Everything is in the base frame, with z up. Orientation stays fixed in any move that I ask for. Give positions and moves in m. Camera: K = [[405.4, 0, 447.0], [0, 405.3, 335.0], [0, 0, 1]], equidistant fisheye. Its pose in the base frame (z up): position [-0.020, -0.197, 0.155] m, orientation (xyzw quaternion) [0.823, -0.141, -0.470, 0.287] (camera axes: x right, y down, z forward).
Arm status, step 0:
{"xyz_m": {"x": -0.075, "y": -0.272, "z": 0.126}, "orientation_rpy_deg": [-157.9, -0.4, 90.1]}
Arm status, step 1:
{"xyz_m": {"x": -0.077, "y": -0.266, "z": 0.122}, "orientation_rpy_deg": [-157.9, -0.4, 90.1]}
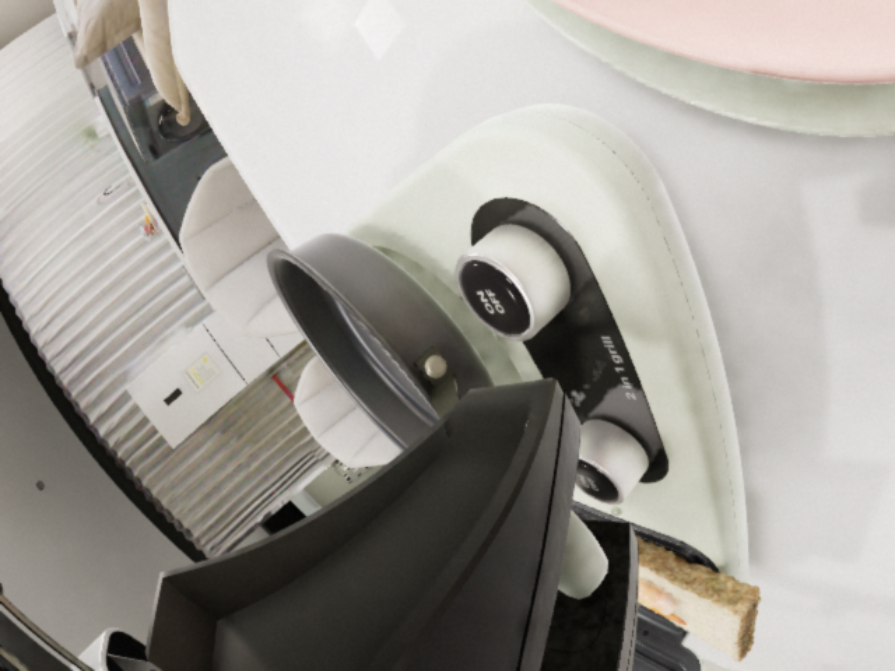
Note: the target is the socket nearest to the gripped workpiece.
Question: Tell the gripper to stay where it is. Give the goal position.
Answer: {"x": -0.077, "y": -0.266, "z": 0.122}
